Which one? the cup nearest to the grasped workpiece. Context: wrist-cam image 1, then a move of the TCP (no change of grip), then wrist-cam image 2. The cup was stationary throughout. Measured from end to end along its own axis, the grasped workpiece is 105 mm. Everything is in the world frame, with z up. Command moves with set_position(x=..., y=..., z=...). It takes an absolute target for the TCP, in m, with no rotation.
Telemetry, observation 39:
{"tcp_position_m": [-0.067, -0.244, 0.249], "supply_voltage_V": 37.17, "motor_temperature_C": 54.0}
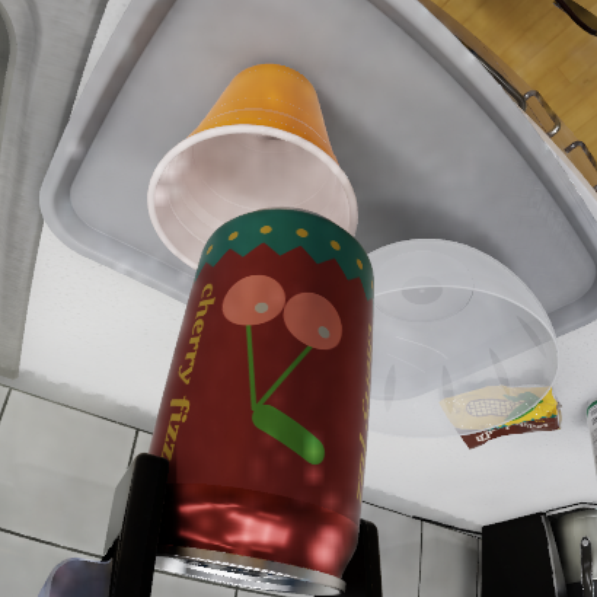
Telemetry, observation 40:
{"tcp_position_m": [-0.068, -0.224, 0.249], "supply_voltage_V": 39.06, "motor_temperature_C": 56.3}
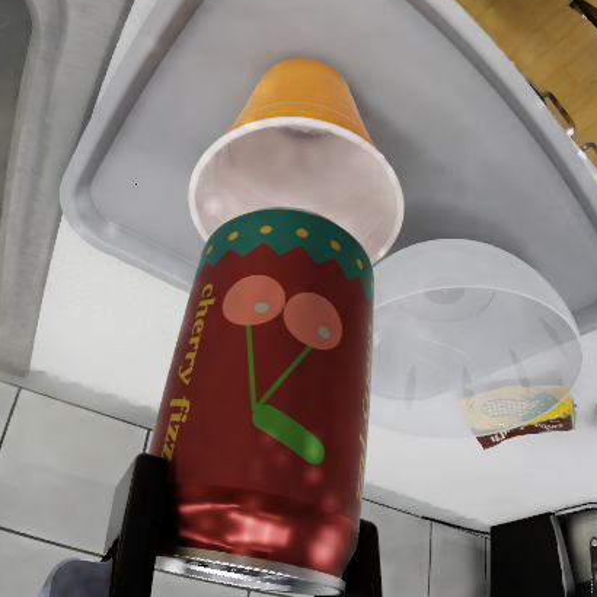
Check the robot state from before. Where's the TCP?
[-0.068, -0.224, 0.249]
